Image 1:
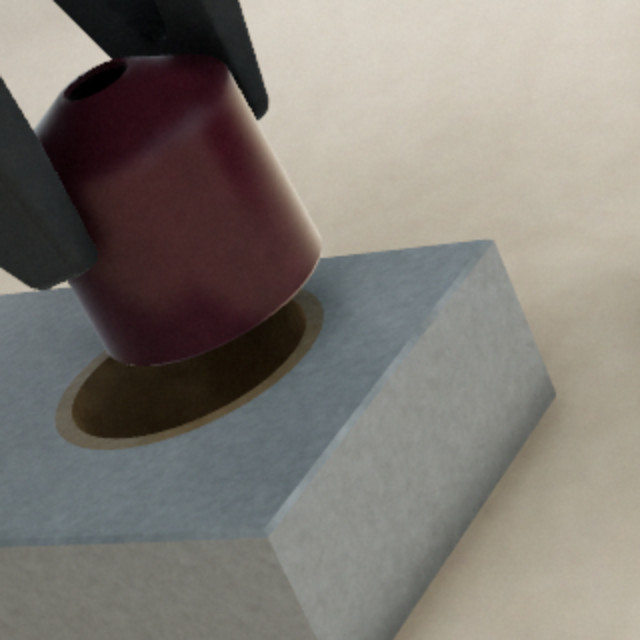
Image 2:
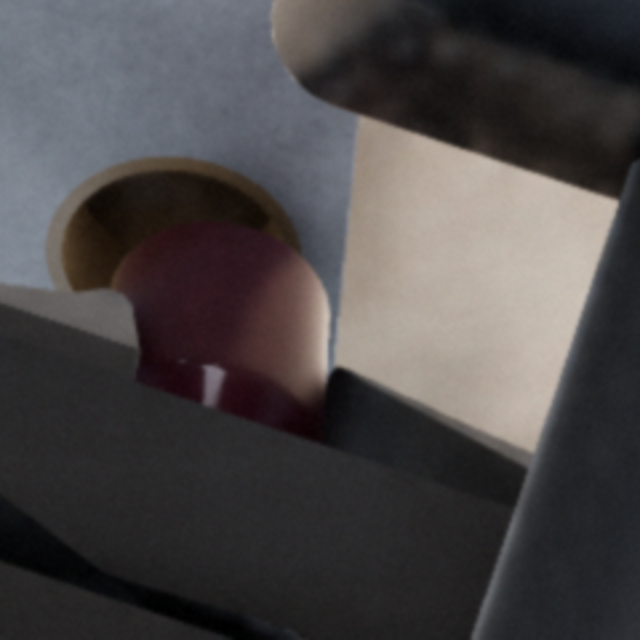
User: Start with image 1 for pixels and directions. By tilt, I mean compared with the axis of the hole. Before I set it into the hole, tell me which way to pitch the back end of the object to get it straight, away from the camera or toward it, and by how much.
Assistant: Away from the camera by 2°
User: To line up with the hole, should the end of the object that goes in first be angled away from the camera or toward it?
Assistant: toward
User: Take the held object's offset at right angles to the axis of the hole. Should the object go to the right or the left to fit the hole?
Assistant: It should go to the left.
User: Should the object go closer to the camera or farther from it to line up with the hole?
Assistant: Closer
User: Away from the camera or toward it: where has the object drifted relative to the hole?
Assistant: Away from it
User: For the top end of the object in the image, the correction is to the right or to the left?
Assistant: right
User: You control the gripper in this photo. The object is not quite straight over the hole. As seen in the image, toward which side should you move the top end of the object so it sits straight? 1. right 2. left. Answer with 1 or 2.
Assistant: 1
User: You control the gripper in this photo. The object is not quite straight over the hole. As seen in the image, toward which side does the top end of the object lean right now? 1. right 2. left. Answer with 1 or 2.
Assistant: 2
